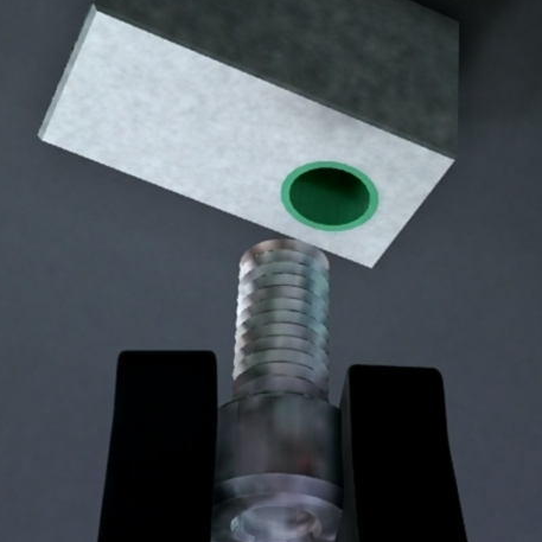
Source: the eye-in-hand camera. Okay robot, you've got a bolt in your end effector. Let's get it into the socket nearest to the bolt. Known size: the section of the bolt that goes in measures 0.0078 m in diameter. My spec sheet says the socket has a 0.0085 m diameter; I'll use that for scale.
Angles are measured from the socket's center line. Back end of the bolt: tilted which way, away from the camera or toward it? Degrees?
Away from the camera, 3.9°
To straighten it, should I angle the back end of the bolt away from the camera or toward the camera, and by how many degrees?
Toward the camera, 3.9 degrees
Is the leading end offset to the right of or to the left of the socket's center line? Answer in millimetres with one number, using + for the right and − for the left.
-3.3
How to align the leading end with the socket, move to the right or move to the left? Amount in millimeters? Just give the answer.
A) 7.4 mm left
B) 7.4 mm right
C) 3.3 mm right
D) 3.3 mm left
C
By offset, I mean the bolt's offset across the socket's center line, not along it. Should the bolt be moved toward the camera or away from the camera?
away from the camera
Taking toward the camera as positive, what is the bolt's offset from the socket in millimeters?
8.7 mm
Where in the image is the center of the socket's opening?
[329, 197]
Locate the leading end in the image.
[284, 266]
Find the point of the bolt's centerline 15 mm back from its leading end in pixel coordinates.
[279, 417]
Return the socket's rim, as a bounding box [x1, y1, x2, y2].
[288, 167, 370, 225]
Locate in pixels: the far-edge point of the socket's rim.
[325, 225]
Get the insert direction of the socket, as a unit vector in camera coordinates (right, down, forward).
[0.09, -0.66, 0.75]
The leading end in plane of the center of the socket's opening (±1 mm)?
no
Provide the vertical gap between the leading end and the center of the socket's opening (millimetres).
18.1
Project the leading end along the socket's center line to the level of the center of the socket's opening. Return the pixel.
[305, 131]
